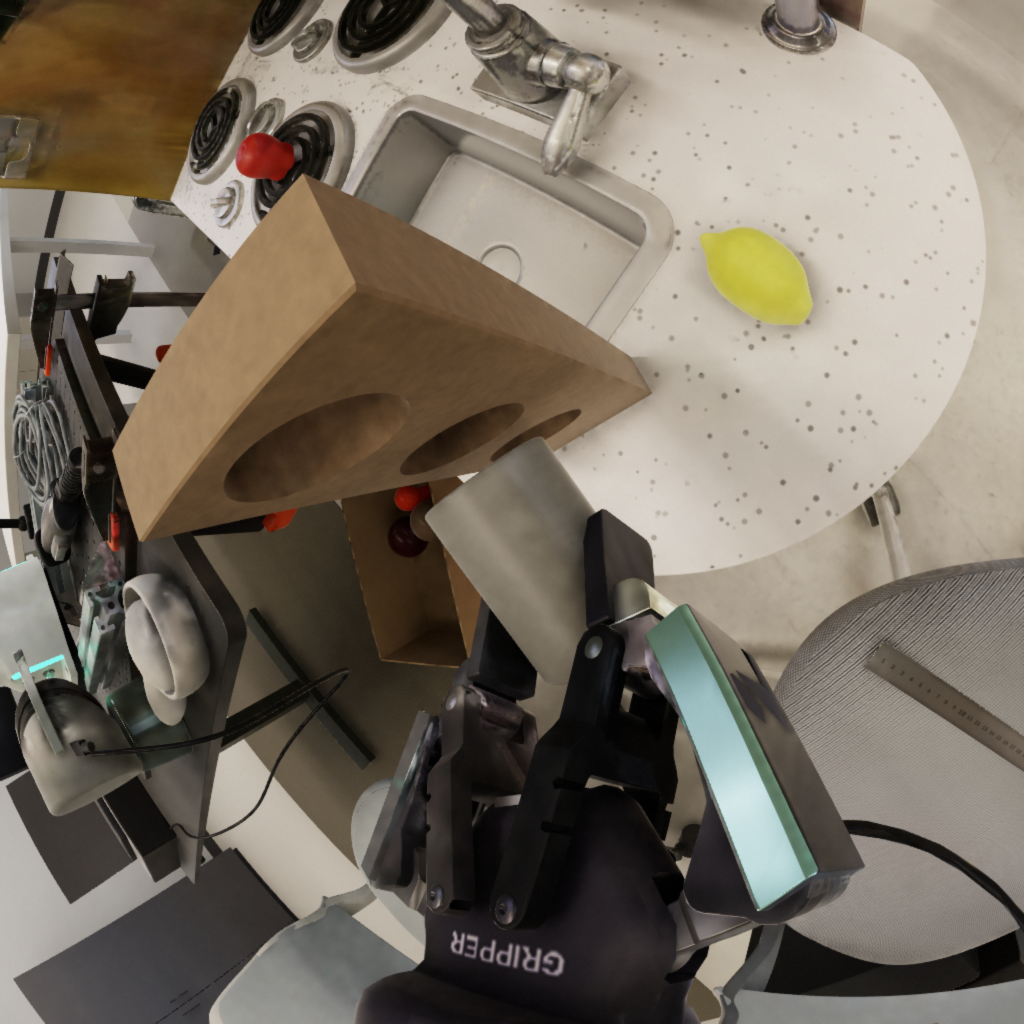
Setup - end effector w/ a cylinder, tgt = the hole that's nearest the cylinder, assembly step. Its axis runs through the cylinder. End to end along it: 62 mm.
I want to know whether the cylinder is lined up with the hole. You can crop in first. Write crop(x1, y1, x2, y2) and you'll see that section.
crop(330, 330, 690, 690)
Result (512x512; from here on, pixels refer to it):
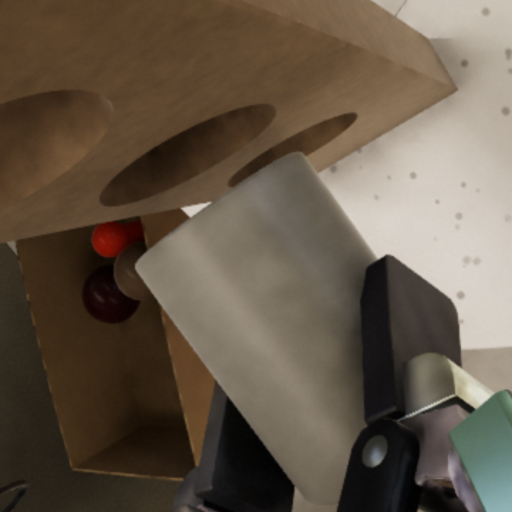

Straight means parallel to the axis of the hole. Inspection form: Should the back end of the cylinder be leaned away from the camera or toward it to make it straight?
The back end should be leaned 3.5° toward the camera.

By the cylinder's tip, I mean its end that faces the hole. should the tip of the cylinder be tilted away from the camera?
yes

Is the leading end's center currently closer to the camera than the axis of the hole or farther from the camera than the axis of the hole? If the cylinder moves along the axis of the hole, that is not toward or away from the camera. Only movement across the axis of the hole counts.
Closer

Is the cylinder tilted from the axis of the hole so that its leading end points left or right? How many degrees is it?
Left, 7.9 degrees

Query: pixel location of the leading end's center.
(215, 207)

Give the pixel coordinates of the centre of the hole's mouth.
(189, 157)

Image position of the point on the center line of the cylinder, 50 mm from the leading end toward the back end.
(353, 399)

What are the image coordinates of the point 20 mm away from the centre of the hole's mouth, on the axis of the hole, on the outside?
(231, 237)

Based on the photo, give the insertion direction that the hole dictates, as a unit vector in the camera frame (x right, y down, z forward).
[-0.47, -0.88, 0.06]

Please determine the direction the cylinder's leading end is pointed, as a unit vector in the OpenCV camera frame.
[-0.58, -0.81, -0.01]

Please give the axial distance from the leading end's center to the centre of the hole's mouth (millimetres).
13.6 mm

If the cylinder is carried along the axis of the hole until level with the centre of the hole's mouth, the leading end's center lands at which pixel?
(186, 151)
